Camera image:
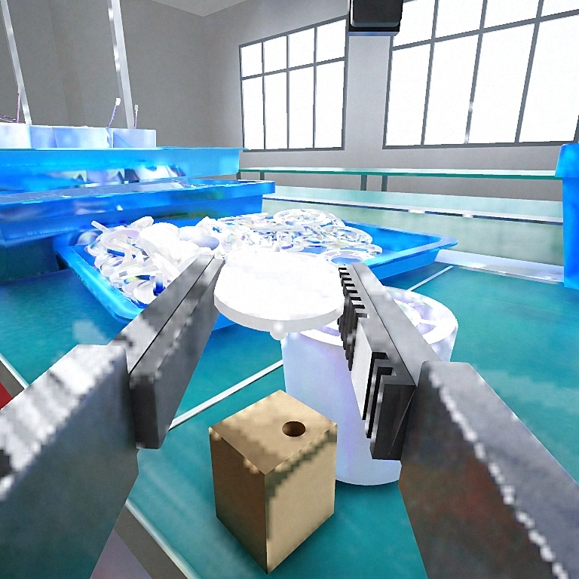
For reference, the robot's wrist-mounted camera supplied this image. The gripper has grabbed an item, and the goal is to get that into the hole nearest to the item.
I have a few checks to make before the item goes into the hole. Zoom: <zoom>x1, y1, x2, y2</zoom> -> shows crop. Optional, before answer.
<zoom>220, 240, 450, 470</zoom>
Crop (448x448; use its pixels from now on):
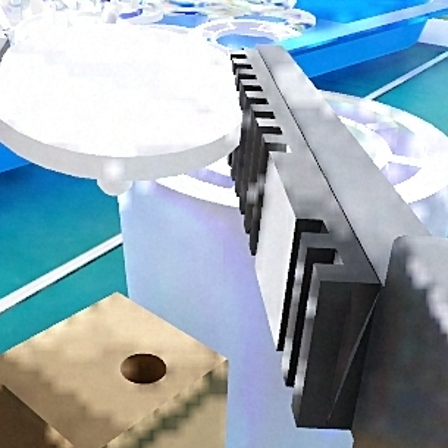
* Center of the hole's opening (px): [143, 368]
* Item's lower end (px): [114, 188]
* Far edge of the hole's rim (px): [142, 353]
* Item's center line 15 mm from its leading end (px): [119, 88]
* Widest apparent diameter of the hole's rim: 46 px
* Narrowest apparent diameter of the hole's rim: 31 px
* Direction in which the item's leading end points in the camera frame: [-0.05, 0.87, 0.49]
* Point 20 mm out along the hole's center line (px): [143, 243]
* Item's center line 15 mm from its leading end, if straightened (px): [113, 79]
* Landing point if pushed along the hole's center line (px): [117, 360]
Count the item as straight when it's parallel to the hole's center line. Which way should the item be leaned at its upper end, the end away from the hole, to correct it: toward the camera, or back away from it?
Back away from it
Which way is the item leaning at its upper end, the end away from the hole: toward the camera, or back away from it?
Toward the camera
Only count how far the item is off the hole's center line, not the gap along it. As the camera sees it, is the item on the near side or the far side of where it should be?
the far side
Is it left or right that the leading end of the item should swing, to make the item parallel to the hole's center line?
Right
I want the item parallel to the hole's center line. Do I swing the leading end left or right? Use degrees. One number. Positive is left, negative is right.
-3
